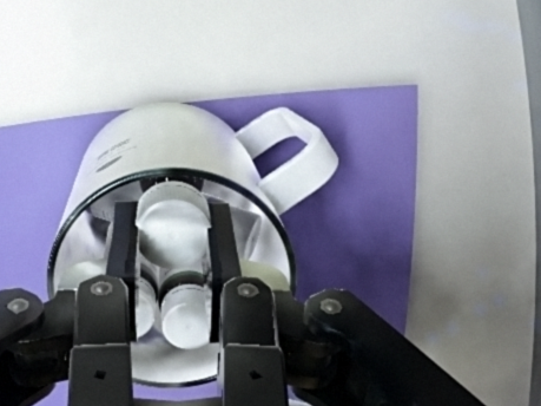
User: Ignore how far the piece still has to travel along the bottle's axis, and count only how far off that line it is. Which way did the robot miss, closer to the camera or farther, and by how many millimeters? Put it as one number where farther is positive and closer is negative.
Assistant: -5 mm
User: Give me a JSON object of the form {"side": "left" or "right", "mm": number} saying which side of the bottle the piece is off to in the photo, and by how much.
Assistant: {"side": "left", "mm": 1}
